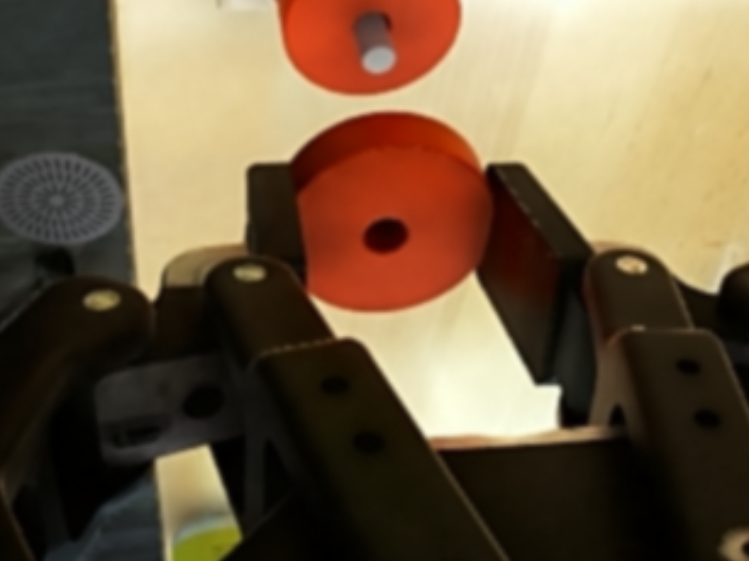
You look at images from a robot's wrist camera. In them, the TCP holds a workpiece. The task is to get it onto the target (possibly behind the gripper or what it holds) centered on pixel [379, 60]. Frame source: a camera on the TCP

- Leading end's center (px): (380, 198)
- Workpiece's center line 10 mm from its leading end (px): (389, 235)
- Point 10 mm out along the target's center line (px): (389, 94)
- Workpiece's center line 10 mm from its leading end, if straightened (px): (391, 241)
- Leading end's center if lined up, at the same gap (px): (411, 170)
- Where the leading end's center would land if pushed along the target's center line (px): (352, 87)
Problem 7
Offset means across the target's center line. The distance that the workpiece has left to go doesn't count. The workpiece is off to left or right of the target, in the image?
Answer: Left
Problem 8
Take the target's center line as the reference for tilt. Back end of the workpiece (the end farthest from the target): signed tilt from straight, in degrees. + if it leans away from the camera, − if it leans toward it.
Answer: -10°
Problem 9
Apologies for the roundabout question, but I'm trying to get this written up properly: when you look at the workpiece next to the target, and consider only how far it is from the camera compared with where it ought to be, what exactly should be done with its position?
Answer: Move it closer to the camera
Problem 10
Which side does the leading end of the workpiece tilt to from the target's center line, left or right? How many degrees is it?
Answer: 0°
